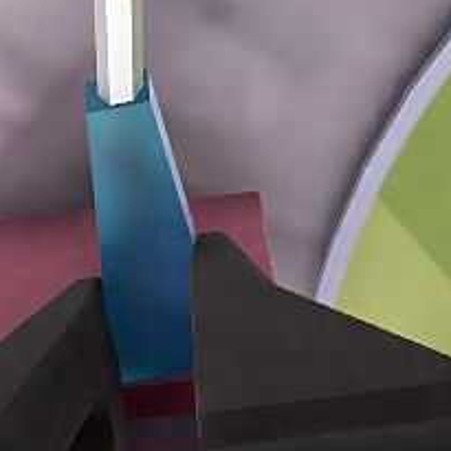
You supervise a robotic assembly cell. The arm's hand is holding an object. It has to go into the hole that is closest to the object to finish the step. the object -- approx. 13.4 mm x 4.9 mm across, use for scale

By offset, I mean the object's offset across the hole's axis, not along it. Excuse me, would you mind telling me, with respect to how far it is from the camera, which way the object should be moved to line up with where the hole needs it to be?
Nearer the camera

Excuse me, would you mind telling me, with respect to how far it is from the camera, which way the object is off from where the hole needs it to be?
Too far from the camera

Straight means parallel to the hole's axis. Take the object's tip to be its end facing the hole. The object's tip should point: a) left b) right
a

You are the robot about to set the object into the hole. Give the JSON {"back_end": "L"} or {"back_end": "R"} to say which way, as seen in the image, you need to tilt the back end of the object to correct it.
{"back_end": "R"}

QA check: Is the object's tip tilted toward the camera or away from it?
The tip is tilted 9° away from the camera.

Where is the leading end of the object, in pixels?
(169,361)

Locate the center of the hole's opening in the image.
(176,398)

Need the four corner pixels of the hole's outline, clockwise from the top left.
(112,388), (237,375), (242,408), (113,421)

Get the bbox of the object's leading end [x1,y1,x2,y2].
[110, 339, 229, 384]

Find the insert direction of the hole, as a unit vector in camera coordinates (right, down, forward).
[0.14, 0.77, 0.63]

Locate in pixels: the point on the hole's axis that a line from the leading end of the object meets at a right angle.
(174,382)

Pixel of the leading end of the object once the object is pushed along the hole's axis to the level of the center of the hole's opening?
(171,377)
